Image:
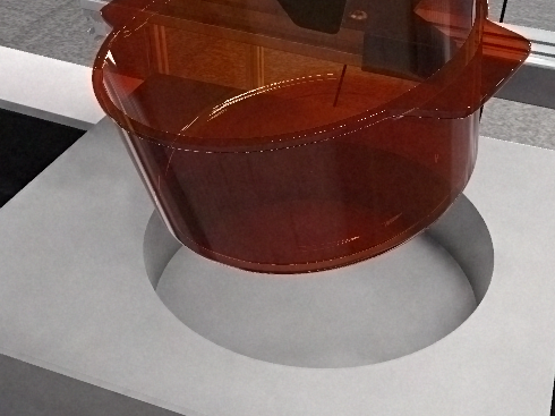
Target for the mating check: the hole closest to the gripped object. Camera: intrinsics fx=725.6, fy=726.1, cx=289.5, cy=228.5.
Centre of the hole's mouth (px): [317, 233]
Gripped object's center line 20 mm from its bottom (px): [298, 95]
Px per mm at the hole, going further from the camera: 2.7
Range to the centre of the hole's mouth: 17.4 cm
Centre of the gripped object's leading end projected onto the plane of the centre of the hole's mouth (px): [311, 190]
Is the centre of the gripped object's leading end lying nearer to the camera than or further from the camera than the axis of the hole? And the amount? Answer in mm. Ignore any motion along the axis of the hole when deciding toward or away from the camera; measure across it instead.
Further, 17.3 mm
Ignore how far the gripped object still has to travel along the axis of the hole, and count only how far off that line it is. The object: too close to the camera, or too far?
Too far
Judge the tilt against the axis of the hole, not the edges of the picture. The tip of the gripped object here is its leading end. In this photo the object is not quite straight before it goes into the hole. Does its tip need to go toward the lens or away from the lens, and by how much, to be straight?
Toward the lens, 4°
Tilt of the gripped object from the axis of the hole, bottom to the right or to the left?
Right
